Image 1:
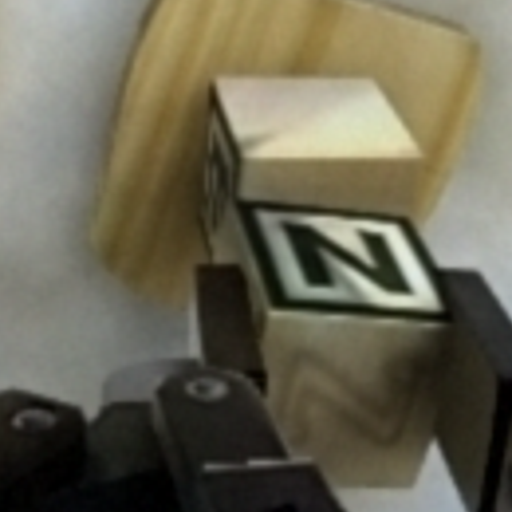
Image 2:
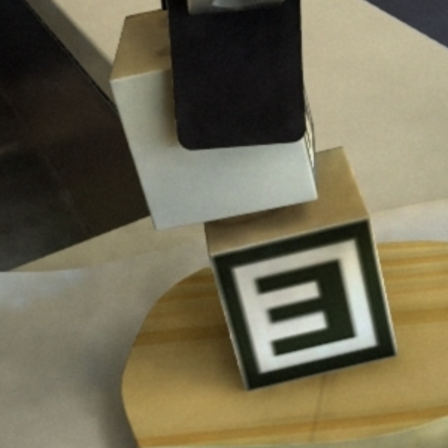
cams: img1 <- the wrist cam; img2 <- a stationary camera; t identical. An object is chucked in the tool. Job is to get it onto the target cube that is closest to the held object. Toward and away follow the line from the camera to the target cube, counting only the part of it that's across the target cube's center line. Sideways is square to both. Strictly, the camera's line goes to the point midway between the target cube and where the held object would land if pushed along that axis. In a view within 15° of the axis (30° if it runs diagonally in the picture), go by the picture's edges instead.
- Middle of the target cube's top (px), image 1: (322, 238)
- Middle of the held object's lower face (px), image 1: (300, 286)
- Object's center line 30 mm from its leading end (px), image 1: (343, 406)
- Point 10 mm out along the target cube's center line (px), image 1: (336, 271)
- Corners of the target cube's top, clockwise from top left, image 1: (237, 153), (425, 156), (396, 314), (222, 316)
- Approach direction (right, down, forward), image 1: [-0.09, -0.60, 0.80]
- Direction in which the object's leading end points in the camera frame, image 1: [-0.09, -0.61, 0.79]
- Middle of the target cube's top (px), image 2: (278, 196)
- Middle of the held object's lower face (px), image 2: (238, 177)
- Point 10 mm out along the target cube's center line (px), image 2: (267, 149)
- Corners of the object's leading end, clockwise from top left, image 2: (166, 156), (314, 126), (319, 201), (155, 233)
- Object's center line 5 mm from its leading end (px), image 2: (232, 153)
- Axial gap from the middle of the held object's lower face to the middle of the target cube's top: 4.0 mm
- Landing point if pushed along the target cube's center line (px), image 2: (243, 195)
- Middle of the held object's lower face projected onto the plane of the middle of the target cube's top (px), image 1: (295, 272)
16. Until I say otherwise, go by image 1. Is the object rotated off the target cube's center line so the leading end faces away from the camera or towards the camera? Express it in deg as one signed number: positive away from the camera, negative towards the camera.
0
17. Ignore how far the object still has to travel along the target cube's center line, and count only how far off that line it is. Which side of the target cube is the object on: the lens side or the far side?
the far side
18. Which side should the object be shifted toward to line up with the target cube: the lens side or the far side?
the lens side
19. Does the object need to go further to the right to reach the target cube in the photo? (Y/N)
Y
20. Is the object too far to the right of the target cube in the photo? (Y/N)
N
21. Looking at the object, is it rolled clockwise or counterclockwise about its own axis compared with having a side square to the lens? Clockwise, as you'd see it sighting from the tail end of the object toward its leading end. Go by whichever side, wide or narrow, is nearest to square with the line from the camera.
Clockwise
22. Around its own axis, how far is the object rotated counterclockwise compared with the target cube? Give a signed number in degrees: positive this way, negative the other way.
-6
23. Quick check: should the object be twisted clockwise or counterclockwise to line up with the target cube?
counterclockwise
